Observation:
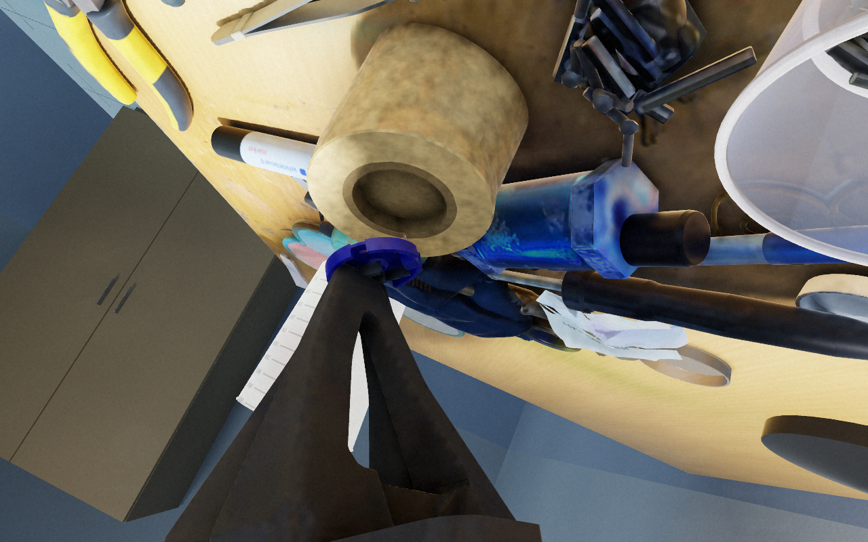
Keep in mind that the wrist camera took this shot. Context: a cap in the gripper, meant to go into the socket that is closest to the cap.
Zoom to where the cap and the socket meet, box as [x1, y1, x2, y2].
[250, 60, 490, 300]
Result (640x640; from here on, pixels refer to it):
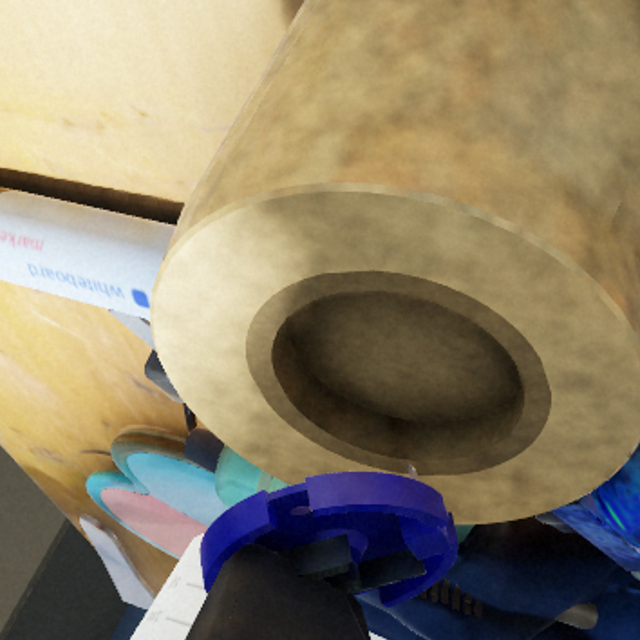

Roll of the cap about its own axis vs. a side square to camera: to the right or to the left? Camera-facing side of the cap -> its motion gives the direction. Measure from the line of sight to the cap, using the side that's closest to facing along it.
left

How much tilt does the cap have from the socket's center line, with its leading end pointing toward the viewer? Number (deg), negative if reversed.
1

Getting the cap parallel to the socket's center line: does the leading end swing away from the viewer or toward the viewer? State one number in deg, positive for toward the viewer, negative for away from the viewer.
-1

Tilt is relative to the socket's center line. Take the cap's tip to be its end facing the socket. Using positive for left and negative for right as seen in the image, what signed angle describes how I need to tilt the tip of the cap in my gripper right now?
-22°

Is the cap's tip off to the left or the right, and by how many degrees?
The left, 22°
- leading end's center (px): (320, 498)
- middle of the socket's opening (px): (397, 382)
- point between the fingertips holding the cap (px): (297, 574)
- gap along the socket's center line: 0.0175 m
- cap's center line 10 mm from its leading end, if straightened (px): (299, 575)
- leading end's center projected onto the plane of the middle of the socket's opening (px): (354, 376)
